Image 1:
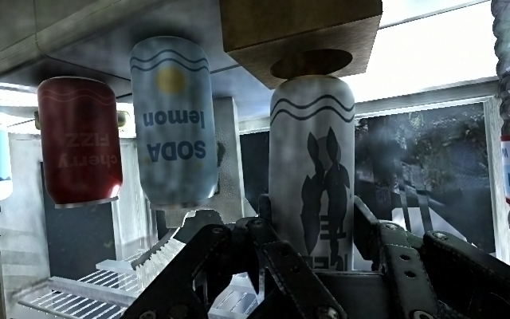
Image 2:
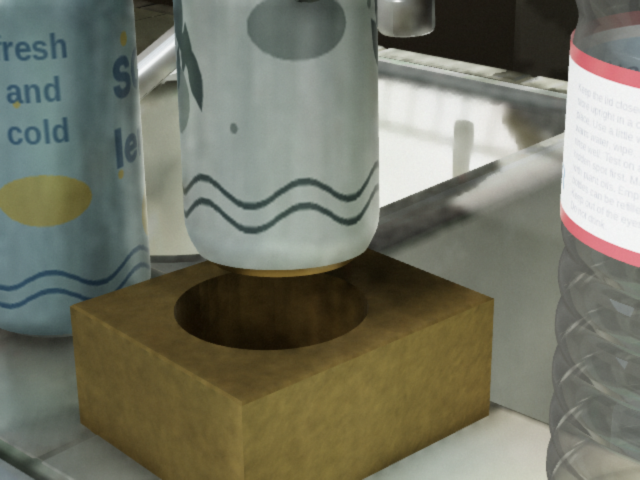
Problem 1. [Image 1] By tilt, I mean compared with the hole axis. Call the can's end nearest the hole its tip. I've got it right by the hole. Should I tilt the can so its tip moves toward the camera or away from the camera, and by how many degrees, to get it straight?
Tip toward the camera, 3°
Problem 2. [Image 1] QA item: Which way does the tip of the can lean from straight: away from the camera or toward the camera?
The tip leans 3° away from the camera.
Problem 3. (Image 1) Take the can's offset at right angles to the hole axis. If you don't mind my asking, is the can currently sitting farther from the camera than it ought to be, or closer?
closer
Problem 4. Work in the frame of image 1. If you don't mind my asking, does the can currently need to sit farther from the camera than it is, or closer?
farther
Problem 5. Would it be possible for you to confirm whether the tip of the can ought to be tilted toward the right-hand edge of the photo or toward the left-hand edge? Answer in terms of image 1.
It ought to be tilted toward the left-hand edge.
